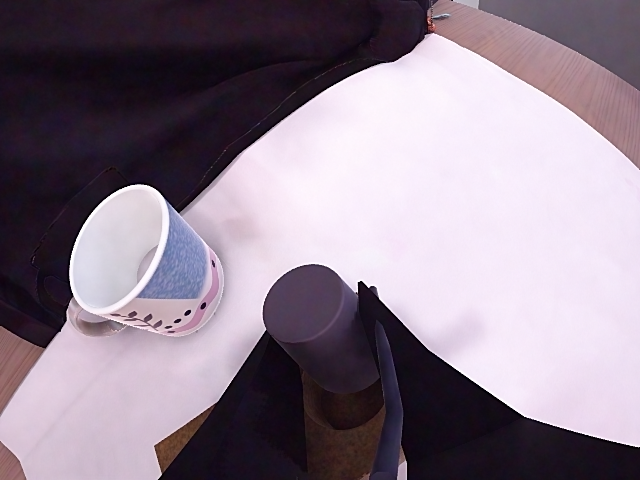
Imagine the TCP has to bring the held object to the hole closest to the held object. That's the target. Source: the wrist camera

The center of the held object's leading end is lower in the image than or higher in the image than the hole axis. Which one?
higher
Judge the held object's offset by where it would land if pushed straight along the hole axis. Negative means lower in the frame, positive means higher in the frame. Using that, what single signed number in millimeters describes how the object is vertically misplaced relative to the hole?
+8 mm
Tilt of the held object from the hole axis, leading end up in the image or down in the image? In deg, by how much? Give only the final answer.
up, 2°
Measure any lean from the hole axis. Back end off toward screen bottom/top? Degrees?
Toward screen bottom, 2°
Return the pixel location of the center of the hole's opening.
(342, 383)
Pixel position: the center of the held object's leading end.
(347, 350)
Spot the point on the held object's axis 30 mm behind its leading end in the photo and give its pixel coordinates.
(308, 309)
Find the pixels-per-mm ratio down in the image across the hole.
2.7
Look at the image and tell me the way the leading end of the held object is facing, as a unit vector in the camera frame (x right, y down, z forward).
[0.38, 0.61, 0.69]
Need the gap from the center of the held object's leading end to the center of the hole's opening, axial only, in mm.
11 mm
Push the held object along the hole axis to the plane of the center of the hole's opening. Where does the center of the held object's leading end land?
(356, 360)
